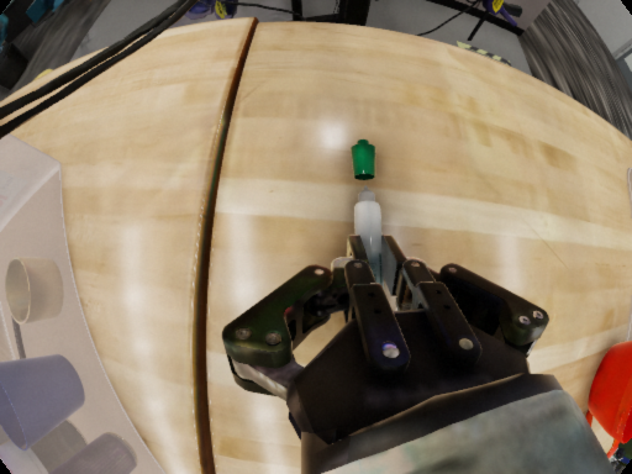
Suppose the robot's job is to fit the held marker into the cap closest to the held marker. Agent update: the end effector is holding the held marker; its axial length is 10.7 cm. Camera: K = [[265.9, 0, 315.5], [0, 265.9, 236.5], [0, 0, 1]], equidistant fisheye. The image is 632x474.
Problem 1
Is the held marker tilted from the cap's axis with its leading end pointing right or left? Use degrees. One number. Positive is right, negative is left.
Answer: -2

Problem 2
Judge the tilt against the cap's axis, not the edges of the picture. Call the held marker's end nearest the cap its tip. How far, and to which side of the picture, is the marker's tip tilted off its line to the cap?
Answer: 2° to the left

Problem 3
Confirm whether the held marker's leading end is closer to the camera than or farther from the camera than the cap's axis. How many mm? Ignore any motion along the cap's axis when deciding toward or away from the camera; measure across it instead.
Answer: Hard to tell from this view: somewhere between 1 mm closer and 11 mm farther. A closer look or another angle would help.

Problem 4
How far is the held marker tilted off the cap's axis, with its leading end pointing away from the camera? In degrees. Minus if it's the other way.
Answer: 11

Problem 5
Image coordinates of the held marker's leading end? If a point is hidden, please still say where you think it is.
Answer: [365, 185]

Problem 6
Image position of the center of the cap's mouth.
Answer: [364, 176]

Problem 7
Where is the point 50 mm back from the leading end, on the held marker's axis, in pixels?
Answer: [369, 256]

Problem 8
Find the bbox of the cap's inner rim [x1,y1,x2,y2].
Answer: [354, 173, 374, 179]

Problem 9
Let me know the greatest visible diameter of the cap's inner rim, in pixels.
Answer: 20 px

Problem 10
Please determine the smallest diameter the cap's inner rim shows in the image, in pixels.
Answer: 6 px

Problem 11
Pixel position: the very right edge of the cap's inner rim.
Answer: [374, 176]

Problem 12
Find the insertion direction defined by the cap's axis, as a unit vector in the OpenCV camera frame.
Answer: [0.01, -1.00, 0.10]

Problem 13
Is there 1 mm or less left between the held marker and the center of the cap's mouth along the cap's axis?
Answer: No

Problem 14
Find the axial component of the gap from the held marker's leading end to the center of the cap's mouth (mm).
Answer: 6 mm

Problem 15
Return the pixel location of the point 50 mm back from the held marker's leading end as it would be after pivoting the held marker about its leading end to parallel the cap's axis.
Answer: [366, 257]

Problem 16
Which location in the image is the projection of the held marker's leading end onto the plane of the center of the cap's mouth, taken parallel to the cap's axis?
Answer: [365, 177]

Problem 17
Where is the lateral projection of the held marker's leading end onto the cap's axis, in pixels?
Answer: [364, 184]
